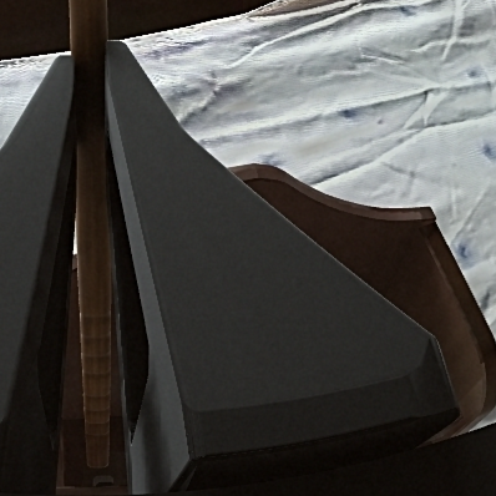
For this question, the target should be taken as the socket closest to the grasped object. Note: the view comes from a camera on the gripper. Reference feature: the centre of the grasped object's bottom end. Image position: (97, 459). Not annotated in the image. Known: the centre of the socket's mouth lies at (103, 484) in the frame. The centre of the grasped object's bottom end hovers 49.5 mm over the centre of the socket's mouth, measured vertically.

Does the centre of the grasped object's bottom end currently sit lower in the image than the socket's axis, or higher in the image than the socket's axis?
Lower

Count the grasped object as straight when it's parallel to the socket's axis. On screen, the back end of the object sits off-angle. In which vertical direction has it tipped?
Up

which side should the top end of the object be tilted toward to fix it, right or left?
left
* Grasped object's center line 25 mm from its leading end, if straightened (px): (91, 441)
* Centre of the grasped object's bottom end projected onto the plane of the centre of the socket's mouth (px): (106, 487)
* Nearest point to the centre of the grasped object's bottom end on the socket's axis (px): (93, 455)
